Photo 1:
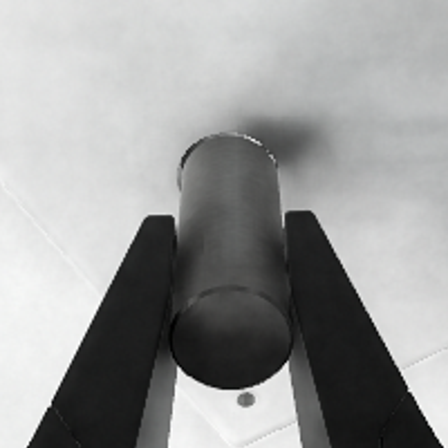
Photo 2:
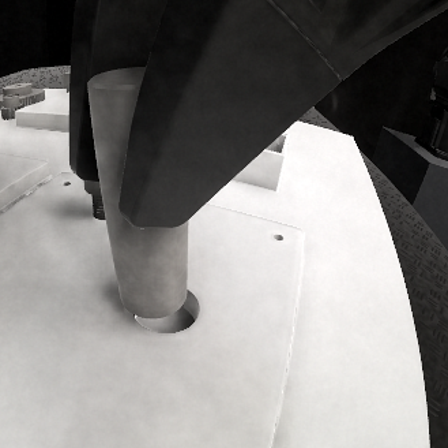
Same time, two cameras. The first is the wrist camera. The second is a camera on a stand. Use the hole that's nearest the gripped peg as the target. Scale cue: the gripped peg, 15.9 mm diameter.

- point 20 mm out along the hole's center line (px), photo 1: [229, 240]
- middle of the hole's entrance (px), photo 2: [165, 306]
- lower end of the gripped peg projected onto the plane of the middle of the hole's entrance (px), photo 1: [229, 159]

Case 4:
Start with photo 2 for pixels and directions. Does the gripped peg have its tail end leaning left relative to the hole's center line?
yes

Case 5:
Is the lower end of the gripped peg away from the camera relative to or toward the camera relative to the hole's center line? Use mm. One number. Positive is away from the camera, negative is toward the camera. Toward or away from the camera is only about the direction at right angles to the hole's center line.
-1.8

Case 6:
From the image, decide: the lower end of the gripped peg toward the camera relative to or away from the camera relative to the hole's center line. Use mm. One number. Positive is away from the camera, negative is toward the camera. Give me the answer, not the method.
-1.8
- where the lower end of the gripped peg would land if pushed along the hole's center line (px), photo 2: [153, 311]

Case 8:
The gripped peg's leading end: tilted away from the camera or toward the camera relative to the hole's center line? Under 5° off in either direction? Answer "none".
none

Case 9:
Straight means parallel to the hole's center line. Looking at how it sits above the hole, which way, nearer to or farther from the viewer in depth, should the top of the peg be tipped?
Away from the viewer
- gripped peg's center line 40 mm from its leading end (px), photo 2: [142, 129]
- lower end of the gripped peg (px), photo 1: [230, 178]
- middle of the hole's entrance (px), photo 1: [227, 177]
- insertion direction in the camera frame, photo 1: [-0.09, -0.53, 0.84]
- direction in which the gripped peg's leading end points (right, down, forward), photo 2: [-0.03, 0.74, 0.67]

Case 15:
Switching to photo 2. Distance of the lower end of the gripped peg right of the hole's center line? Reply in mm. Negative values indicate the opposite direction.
-3.1
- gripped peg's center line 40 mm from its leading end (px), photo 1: [231, 303]
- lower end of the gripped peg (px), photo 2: [153, 293]
